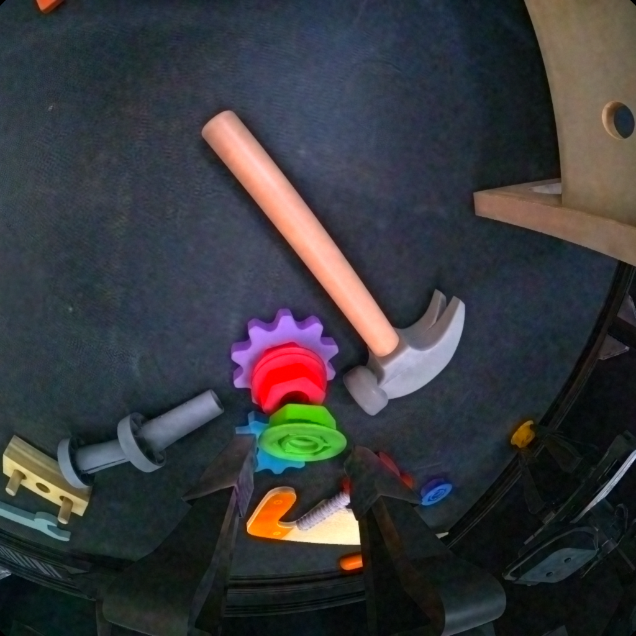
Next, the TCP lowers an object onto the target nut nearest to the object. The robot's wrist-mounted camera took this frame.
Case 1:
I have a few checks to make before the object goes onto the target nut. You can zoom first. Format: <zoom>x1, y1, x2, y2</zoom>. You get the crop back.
<zoom>200, 340, 330, 470</zoom>
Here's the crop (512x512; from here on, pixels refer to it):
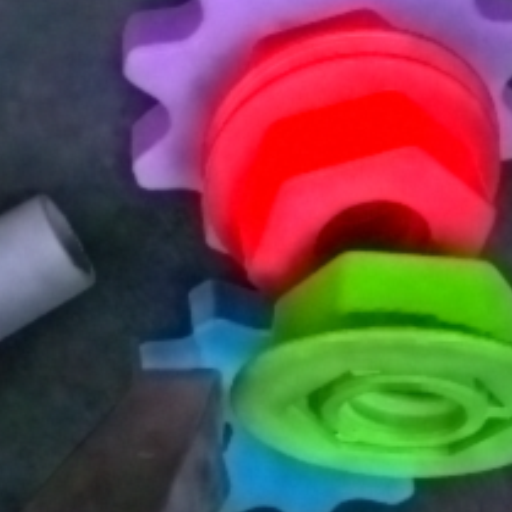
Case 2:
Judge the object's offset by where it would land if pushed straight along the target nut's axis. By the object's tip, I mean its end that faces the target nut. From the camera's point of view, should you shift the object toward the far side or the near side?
The near side
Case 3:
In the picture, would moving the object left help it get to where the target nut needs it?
Yes
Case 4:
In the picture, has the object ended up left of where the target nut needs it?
No
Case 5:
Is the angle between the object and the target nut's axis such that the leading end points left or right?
right
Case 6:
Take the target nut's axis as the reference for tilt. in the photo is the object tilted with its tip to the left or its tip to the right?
right
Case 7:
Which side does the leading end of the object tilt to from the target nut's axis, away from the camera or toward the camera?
toward
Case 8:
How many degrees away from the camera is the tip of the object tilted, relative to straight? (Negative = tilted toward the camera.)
-15°
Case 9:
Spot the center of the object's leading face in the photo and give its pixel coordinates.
(406, 311)
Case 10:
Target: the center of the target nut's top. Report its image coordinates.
(372, 249)
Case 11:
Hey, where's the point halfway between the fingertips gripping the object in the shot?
(405, 387)
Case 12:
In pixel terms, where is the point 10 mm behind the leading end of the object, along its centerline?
(404, 396)
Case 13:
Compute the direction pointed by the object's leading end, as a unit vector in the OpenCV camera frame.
[-0.01, -0.67, 0.74]
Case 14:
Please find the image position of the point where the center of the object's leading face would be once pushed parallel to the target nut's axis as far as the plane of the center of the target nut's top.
(395, 277)
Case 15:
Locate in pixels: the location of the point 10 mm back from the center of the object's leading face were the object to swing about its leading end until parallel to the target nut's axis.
(427, 378)
